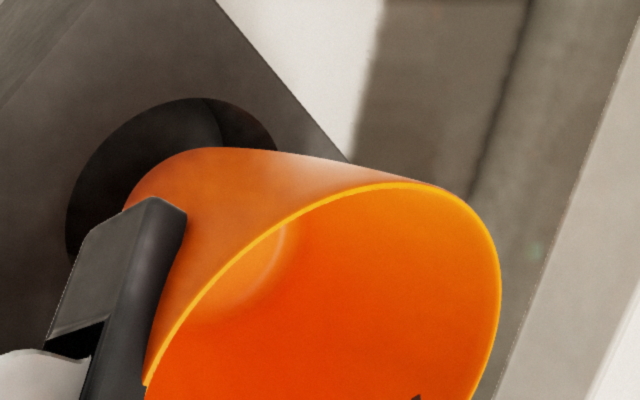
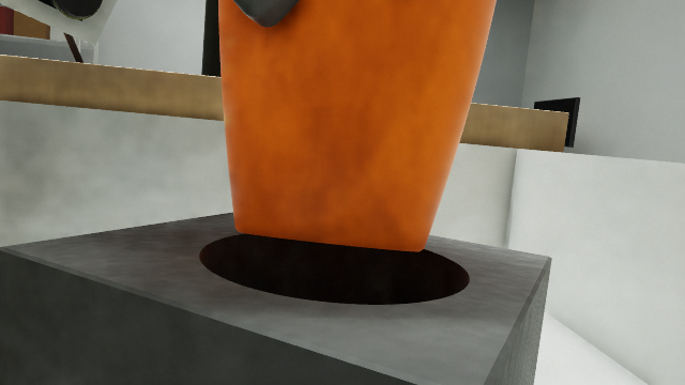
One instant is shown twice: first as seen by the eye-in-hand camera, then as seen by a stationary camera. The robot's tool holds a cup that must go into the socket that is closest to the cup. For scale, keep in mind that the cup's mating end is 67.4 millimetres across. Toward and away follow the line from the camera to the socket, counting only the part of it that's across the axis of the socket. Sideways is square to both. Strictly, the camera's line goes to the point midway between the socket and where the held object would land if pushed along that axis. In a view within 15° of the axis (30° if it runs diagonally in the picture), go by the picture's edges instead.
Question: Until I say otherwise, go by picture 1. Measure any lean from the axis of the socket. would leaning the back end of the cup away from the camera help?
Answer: yes
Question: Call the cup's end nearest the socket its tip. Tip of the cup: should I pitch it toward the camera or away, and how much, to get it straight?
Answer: Toward, 10.2°
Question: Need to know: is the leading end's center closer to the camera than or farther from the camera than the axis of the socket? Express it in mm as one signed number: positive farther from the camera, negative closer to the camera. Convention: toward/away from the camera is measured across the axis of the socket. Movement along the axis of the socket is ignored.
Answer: 3.0
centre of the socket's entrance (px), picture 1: (191, 214)
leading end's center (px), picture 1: (204, 226)
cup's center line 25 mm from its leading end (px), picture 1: (236, 261)
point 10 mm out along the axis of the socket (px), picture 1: (208, 227)
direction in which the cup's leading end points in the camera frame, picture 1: [-0.52, -0.33, 0.79]
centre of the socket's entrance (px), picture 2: (335, 258)
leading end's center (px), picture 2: (329, 241)
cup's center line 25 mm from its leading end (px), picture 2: (339, 150)
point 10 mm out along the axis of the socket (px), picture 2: (338, 223)
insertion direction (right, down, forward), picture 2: [-0.09, 0.99, 0.12]
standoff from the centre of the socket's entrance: 5.1 mm
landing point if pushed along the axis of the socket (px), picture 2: (328, 260)
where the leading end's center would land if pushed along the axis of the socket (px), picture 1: (196, 220)
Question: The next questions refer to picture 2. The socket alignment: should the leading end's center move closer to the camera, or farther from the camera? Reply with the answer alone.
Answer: farther
